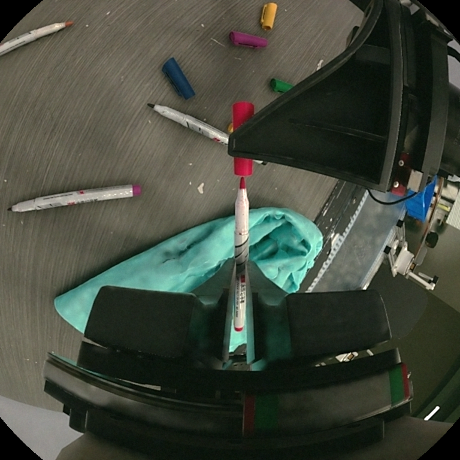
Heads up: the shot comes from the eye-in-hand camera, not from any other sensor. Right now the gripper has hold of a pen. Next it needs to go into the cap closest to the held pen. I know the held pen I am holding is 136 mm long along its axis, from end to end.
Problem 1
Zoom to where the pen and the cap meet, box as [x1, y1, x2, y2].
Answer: [190, 150, 290, 250]
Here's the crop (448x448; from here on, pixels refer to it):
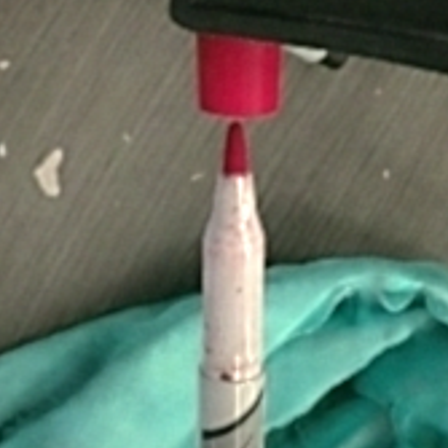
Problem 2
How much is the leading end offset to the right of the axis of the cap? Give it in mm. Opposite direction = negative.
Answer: 0
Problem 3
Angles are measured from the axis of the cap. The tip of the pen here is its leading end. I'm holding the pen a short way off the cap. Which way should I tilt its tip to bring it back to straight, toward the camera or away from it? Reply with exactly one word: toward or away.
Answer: toward
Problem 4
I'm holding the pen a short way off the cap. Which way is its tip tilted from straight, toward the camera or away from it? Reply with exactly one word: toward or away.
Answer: away
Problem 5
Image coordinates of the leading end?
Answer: (235, 120)
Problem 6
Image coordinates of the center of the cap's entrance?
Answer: (238, 108)
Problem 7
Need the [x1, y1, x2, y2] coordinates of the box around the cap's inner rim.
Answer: [203, 101, 272, 116]
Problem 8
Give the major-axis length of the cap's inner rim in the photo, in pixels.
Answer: 69 px
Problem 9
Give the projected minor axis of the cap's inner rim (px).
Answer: 16 px
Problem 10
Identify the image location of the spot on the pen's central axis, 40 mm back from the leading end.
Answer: (231, 391)
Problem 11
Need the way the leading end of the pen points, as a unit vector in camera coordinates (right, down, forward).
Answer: [0.00, -0.91, -0.42]
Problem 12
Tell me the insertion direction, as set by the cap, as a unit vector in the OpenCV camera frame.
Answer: [-0.01, -0.88, -0.48]
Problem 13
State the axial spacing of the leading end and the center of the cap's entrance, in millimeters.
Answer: 2 mm
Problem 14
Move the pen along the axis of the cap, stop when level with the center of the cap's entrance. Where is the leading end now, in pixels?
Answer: (235, 108)
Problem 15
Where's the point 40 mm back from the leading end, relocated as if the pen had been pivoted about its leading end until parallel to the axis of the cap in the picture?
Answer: (232, 383)
